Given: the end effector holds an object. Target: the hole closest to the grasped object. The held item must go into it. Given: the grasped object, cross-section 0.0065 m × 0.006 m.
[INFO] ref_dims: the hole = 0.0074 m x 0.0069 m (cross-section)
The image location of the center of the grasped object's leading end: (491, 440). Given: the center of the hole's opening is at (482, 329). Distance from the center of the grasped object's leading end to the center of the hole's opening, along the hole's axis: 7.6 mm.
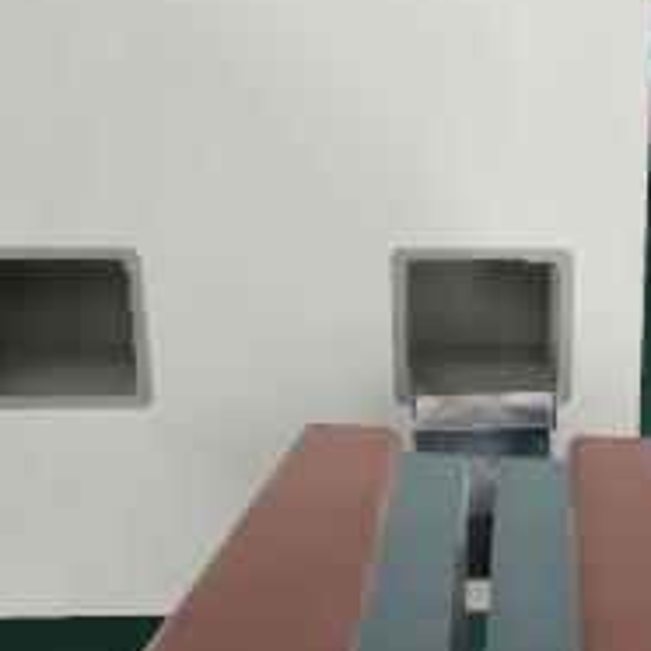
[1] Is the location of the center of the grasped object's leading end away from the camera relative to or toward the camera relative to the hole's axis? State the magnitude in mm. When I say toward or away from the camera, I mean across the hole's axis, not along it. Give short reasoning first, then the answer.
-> Leading end at (491, 440), hole at (482, 329)
Gap along the axis ≈ 7.6 mm
Pushed straight in, it lands at (484, 372)
Its miss has a component of 43.0 px away from the camera
Scale that way ≈ 19.3 px/mm
Offset = 43.0 / 19.3 = 2.2 mm
Answer: away, 2.2 mm
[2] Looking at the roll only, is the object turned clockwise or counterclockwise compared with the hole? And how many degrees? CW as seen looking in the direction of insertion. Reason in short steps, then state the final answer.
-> Across its leading end, its midline runs from (421, 442) to (561, 438)
Matched to the hole, that would run from (421, 438) to (561, 442)
So it's rolled about 4° counterclockwise
Answer: counterclockwise, 4°
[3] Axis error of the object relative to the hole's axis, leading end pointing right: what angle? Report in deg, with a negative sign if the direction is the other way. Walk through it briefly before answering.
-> Leading end at (491, 440)
10 mm back along its center line: (480, 541)
If it were straight, that would be at (501, 542)
The difference has a component of 21.1 px left
At about 23.22 px/mm, that's 21.1 / 23.22 = 0.9 mm
Its back end leans asin(0.9 / 10) = 5° that way, so its leading end points right
Answer: 5
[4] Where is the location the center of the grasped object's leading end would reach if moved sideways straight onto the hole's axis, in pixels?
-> (489, 395)
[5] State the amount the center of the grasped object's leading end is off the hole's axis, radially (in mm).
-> 2.2 mm
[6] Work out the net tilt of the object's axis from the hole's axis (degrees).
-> 5°
